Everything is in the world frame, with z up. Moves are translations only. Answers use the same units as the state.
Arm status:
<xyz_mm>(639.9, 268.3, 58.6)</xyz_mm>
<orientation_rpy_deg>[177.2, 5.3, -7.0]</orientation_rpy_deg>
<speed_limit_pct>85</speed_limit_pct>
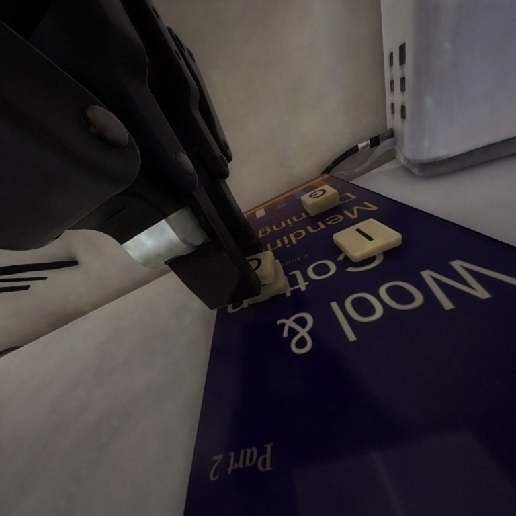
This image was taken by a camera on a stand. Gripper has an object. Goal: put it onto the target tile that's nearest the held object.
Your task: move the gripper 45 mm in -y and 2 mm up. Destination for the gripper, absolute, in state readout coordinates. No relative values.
(639.9, 223.3, 60.6)
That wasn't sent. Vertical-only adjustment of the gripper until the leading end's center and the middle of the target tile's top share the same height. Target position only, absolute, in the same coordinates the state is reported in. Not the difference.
(639.9, 268.3, 53.4)
